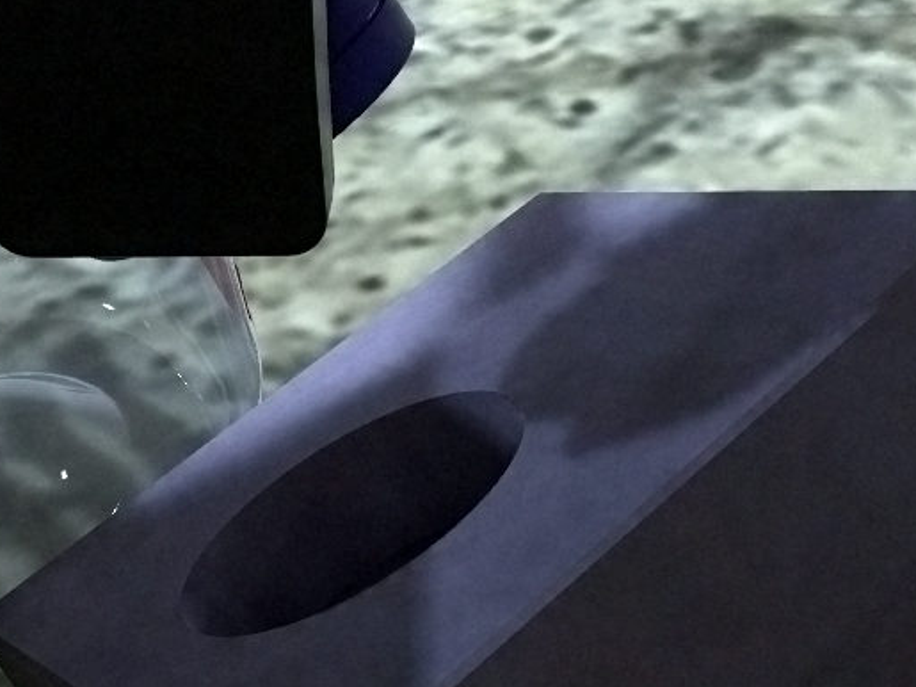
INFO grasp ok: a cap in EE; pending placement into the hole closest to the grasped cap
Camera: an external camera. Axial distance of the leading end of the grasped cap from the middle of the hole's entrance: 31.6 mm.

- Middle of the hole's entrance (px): (351, 506)
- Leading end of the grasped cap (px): (251, 138)
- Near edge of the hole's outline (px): (388, 576)
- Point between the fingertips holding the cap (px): (193, 126)
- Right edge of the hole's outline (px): (517, 402)
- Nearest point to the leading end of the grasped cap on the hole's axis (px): (147, 179)
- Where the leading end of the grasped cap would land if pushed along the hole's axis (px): (456, 478)
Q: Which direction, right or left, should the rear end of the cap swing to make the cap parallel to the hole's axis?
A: Right
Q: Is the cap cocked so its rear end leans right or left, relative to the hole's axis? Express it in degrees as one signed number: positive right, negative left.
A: -5
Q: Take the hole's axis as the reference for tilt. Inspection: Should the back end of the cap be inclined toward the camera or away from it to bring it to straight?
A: The back end should be inclined 3° away from the camera.
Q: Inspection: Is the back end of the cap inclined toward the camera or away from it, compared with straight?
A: The back end is inclined 3° toward the camera.
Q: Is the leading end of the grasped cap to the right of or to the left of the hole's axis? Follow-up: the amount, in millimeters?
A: Right, 8 mm
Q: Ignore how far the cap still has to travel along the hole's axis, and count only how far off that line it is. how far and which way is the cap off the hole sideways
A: 8 mm right
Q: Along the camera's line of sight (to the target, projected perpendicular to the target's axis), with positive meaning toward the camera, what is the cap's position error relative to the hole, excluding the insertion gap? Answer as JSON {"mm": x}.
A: {"mm": 7}
